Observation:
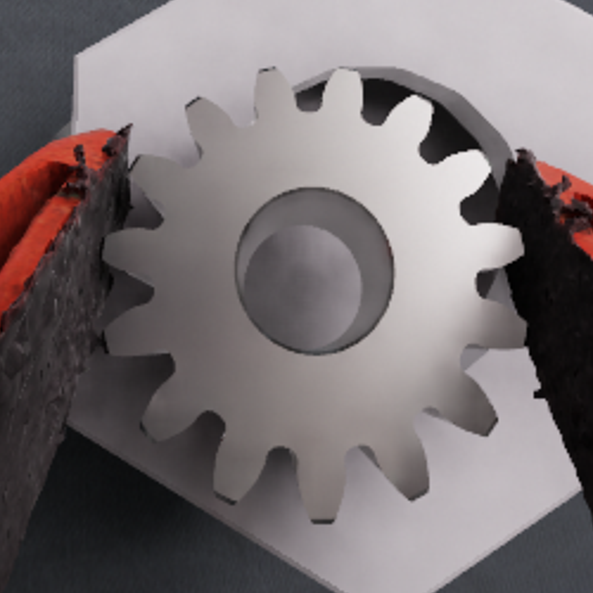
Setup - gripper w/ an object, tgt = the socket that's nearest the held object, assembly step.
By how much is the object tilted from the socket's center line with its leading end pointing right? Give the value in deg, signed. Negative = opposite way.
-1
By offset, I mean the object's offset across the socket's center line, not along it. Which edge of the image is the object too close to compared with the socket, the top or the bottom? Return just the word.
bottom
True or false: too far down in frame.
True
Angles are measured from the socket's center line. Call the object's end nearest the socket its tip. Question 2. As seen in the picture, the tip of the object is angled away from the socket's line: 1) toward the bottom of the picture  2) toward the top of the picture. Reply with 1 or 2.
1
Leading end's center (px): (302, 286)
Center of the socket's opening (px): (372, 225)
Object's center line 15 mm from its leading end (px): (308, 276)
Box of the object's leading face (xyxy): [138, 126, 466, 476]
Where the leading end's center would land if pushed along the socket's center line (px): (300, 278)
